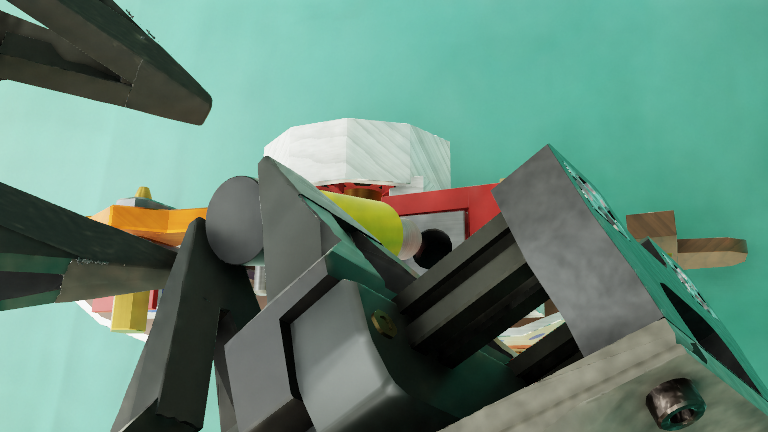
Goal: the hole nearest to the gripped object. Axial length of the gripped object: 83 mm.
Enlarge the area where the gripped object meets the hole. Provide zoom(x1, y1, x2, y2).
zoom(350, 180, 470, 300)
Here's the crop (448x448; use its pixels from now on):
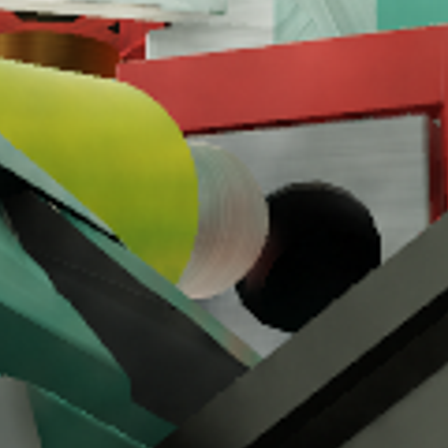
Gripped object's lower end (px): (213, 222)
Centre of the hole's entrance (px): (304, 256)
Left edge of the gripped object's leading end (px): (153, 230)
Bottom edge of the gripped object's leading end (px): (219, 292)
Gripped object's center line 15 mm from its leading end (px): (126, 212)
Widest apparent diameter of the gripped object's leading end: 140 px
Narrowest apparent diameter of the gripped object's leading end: 120 px
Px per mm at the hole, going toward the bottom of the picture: 10.4
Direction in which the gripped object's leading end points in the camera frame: [0.53, 0.08, 0.85]
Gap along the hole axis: 9.7 mm
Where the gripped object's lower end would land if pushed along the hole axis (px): (249, 247)
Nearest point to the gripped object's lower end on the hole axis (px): (269, 231)
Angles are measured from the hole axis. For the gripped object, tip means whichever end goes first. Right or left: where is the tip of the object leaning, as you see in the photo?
right
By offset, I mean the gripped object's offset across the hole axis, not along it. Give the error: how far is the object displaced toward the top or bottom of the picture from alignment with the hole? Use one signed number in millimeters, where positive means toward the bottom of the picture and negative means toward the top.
-1.4 mm
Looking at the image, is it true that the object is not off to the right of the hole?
Yes
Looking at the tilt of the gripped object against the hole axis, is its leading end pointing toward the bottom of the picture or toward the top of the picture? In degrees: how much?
10° up
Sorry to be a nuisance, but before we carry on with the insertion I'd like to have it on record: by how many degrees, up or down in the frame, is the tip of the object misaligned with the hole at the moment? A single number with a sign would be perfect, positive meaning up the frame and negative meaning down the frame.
+10°
